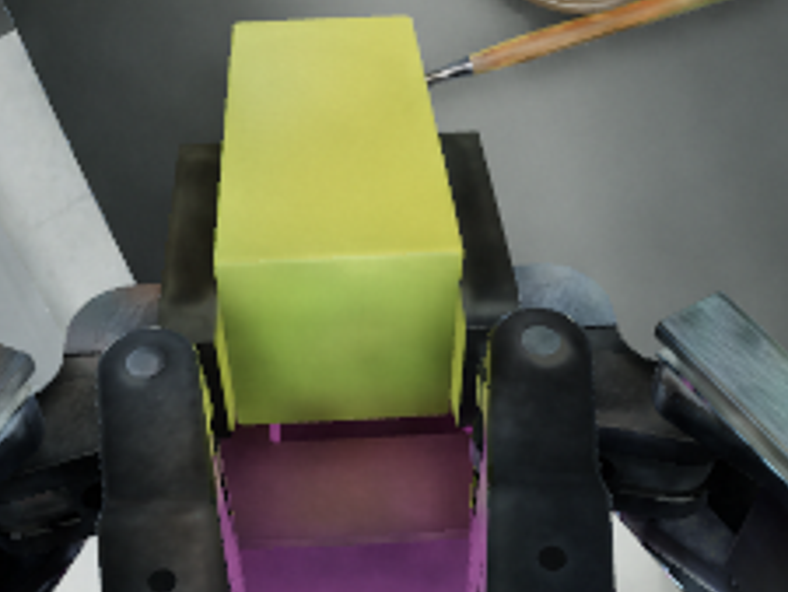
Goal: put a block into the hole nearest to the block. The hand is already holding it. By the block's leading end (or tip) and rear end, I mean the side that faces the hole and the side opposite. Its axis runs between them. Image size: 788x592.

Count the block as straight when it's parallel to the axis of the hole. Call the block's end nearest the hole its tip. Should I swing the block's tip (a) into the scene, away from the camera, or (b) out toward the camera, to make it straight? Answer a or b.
b
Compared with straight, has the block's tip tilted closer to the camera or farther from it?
Farther from the camera.
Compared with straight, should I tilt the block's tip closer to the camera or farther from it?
Closer to the camera.
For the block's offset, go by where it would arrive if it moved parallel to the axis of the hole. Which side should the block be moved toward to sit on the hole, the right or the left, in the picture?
right
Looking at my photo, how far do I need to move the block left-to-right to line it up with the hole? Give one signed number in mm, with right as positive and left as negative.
+4.9 mm
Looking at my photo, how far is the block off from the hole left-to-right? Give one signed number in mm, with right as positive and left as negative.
-4.9 mm
